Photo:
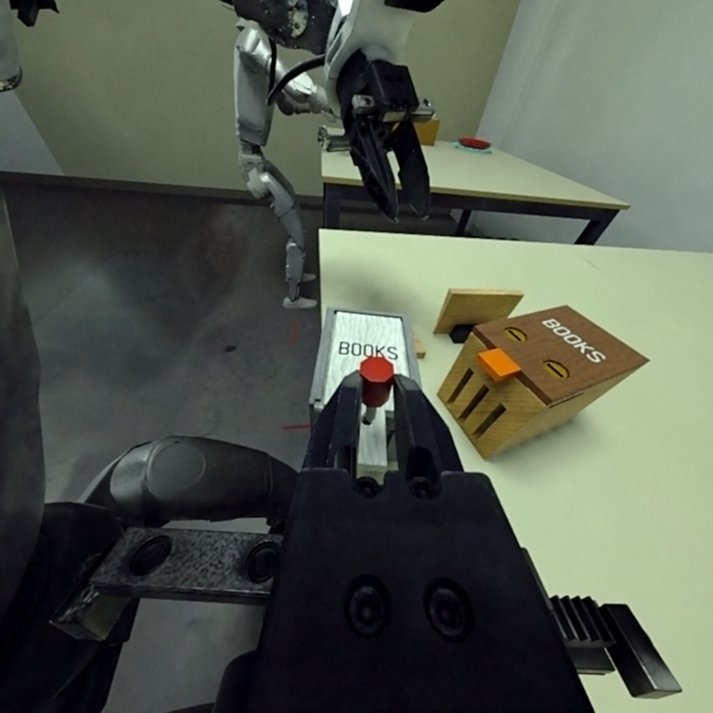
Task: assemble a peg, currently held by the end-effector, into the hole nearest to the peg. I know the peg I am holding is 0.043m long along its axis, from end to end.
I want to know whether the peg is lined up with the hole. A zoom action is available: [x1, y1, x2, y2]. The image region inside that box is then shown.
[310, 350, 410, 450]
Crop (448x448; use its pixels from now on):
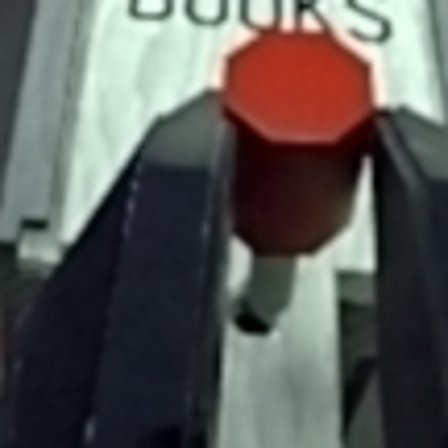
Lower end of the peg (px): (267, 310)
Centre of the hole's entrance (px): (256, 309)
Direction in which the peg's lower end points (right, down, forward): [-0.04, 0.70, 0.72]
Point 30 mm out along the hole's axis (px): (290, 180)
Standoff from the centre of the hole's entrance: 12 mm
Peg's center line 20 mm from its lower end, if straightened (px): (291, 220)
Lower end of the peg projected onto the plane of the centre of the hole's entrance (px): (254, 356)
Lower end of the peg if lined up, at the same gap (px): (268, 262)

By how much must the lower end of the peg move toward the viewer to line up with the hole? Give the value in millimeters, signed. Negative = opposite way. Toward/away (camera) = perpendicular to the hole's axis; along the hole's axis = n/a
-7

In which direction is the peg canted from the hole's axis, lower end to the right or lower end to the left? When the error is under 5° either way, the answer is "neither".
neither

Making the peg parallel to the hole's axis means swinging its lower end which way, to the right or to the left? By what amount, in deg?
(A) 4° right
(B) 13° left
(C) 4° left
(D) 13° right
C
